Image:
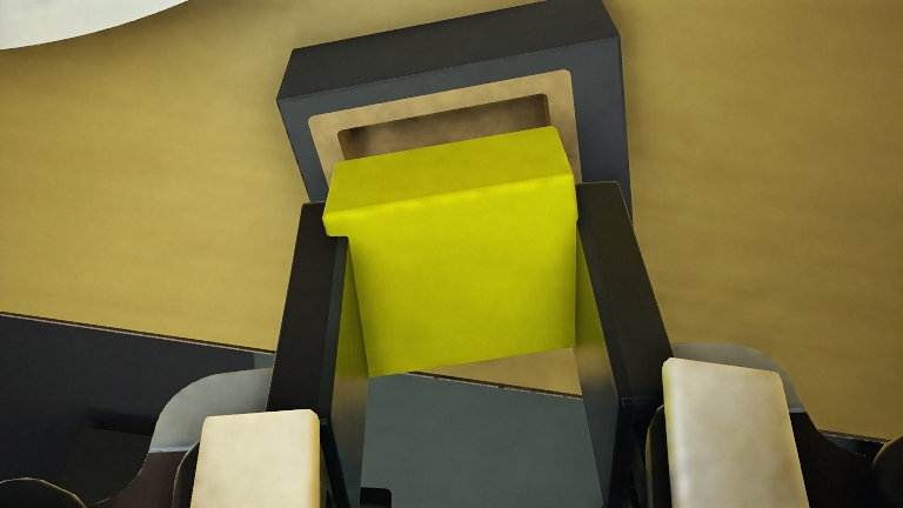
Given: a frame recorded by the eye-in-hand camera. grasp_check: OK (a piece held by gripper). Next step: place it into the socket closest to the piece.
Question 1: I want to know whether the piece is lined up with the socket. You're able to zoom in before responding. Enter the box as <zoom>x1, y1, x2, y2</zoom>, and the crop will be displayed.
<zoom>220, 0, 610, 390</zoom>
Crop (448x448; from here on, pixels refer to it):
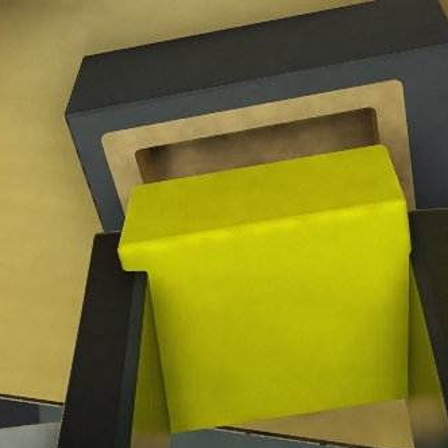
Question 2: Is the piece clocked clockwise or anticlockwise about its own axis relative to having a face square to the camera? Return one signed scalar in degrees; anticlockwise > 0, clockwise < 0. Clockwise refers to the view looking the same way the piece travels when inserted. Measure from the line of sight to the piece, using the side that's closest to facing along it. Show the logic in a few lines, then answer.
Across its leading end, its midline runs from (155, 275) to (396, 236)
Square to the camera, that would run from (152, 264) to (396, 247)
So it's rolled about 6° anticlockwise
Final answer: 6
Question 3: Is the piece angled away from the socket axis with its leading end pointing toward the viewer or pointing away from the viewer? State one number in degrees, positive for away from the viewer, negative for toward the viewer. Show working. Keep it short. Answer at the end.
Leading end at (274, 256)
10 mm back along its center line: (277, 294)
If it were straight, that would be at (277, 302)
The difference has a component of 7.0 px toward the viewer
At about 6.73 px/mm, that's 7.0 / 6.73 = 1.0 mm
Its back end leans asin(1.0 / 10) = 6° that way, so its leading end points away from the viewer
Final answer: 6
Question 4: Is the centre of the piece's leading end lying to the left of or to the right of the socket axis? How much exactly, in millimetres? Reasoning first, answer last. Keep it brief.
Leading end at (274, 256), socket at (271, 214)
Gap along the axis ≈ 11.2 mm
Pushed straight in, it lands at (271, 211)
Its miss has a component of 0.6 px to the right
Scale that way ≈ 7.22 px/mm
Offset = 0.6 / 7.22 = 0.1 mm
Final answer: 0.1 mm right
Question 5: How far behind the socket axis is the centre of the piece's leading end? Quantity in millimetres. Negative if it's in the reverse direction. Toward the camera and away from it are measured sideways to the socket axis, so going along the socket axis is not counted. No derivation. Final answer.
-0.5
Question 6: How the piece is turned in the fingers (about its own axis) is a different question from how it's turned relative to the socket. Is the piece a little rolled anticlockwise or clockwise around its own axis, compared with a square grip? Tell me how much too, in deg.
6° anticlockwise
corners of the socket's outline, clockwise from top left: (133, 150), (375, 105), (396, 273), (180, 309)
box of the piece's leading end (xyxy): [131, 141, 406, 357]
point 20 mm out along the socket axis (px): (276, 299)
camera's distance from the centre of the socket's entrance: 13.2 cm
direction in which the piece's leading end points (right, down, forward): [-0.02, -0.50, 0.87]
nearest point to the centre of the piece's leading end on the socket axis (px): (274, 259)
